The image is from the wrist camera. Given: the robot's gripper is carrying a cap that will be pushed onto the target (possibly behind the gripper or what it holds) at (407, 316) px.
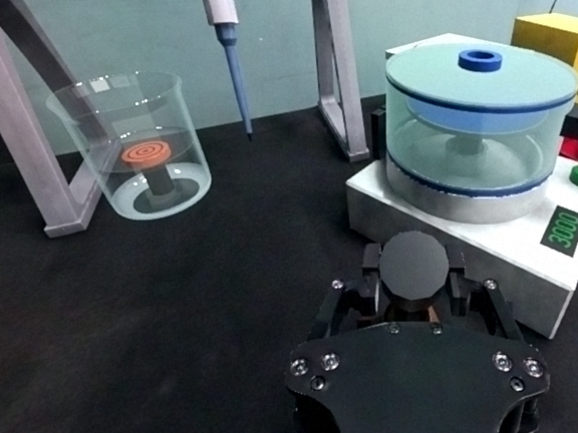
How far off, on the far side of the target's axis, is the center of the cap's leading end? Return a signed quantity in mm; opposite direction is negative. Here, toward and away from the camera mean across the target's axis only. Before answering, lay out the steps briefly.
Lower end at (412, 277), target at (407, 316)
Gap along the axis ≈ 11.6 mm
Pushed straight on, it lands at (412, 291)
Its miss has a component of 25.4 px further from the camera
Scale that way ≈ 1.66 px/mm
Offset = 25.4 / 1.66 = 15.3 mm
Answer: +15.3
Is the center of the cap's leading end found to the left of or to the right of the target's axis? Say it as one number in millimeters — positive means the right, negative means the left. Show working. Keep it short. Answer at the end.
Lower end at (412, 277), target at (407, 316)
Gap along the axis ≈ 11.6 mm
Pushed straight on, it lands at (412, 291)
Its miss has a component of 3.8 px to the right
Scale that way ≈ 1.84 px/mm
Offset = 3.8 / 1.84 = 2.1 mm
Answer: +2.1
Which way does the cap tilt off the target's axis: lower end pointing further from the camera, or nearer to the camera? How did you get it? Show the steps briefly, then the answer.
Lower end at (412, 277)
20 mm back along its center line: (413, 264)
If it were straight, that would be at (413, 252)
The difference has a component of 10.7 px nearer to the camera
At about 1.57 px/mm, that's 10.7 / 1.57 = 6.8 mm
Its back end leans asin(6.8 / 20) = 20° that way, so its lower end points further from the camera
Answer: further
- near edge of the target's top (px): (406, 340)
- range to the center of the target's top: 19.7 cm
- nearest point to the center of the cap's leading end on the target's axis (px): (407, 302)
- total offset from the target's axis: 15.4 mm
